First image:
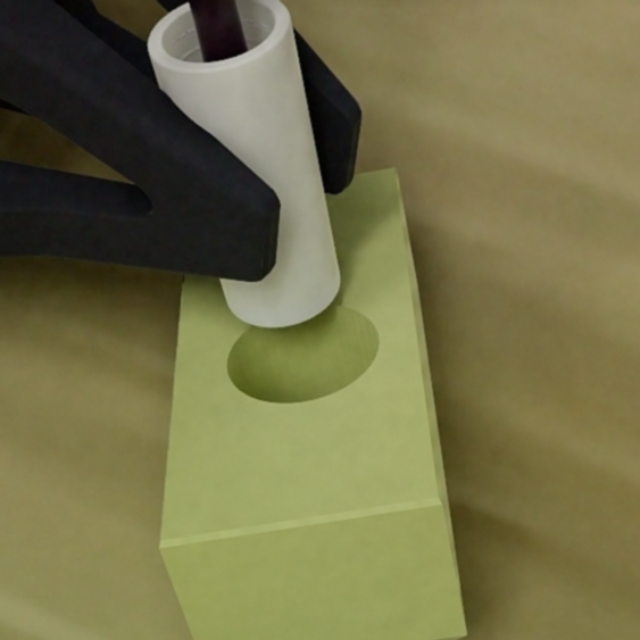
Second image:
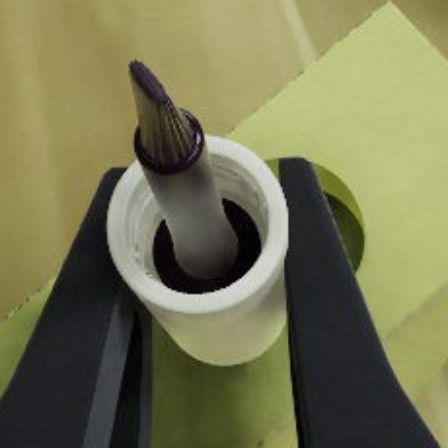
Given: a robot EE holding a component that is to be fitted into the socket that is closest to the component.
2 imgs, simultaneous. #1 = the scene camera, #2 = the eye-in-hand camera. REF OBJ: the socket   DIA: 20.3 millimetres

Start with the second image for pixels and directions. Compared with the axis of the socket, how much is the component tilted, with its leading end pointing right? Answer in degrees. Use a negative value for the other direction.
-4
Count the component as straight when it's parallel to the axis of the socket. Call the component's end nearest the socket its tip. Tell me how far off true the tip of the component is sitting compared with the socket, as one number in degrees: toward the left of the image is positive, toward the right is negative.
4°
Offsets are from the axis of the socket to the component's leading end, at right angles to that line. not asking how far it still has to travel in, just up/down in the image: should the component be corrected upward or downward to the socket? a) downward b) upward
b
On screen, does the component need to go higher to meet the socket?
Yes
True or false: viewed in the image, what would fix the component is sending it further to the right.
True
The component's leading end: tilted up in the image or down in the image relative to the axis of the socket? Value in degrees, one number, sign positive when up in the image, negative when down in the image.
-4
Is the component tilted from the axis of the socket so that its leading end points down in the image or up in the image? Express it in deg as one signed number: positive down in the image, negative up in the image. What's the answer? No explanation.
4
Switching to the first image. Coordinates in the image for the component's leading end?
[283, 288]
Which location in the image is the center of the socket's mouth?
[302, 351]
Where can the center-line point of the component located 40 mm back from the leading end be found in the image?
[219, 34]
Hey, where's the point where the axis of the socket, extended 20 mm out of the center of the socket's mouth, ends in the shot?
[270, 225]
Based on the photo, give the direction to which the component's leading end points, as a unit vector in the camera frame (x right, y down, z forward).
[0.16, 0.70, 0.69]
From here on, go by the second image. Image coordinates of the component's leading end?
[225, 300]
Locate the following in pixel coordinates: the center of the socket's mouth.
[285, 235]
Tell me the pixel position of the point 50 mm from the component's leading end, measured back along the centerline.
[186, 194]
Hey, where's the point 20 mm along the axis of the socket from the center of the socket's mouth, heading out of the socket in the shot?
[269, 208]
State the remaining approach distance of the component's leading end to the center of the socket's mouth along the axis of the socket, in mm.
2.8 mm
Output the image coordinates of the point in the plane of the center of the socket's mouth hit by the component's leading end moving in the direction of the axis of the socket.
[228, 302]
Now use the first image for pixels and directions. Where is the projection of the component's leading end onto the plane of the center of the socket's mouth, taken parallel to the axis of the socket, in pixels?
[287, 304]
